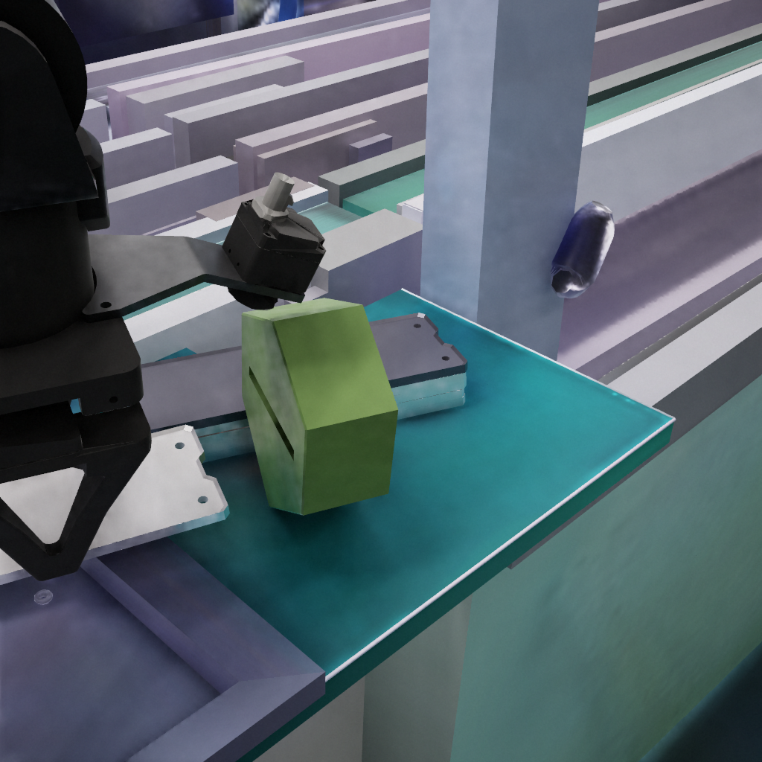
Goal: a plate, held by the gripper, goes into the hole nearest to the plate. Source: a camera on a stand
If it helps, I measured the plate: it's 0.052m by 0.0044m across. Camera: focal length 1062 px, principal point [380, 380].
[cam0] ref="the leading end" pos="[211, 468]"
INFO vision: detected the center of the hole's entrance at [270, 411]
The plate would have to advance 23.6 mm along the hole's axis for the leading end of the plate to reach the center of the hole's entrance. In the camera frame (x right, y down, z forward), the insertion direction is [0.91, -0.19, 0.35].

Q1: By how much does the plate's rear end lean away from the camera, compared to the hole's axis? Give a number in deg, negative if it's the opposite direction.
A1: 2

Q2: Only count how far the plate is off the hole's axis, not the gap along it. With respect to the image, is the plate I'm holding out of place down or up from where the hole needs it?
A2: down

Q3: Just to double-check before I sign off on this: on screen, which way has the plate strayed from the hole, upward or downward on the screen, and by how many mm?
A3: Downward, 16.5 mm

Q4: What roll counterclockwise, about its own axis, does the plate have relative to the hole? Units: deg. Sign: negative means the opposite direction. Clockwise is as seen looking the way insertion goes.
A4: 0

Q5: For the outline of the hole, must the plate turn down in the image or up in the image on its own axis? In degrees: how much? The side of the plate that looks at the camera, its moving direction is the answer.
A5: 0 degrees

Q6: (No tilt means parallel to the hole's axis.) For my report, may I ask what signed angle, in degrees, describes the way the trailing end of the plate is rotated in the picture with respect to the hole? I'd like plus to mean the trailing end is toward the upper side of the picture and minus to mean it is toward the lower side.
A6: -2°

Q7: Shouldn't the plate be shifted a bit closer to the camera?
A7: Yes

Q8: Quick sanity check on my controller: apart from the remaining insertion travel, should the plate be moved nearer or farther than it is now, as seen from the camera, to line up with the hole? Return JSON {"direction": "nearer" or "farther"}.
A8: {"direction": "nearer"}

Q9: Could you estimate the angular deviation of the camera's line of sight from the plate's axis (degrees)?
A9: 81 degrees

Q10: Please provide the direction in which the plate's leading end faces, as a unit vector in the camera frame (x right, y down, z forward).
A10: [0.91, -0.24, 0.33]

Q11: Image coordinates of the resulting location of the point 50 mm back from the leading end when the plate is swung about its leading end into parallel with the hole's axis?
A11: [81, 498]

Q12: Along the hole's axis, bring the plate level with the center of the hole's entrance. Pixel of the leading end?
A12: [268, 454]

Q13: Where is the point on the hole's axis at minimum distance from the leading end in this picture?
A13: [210, 424]

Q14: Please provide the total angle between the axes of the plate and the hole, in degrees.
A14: 3 degrees
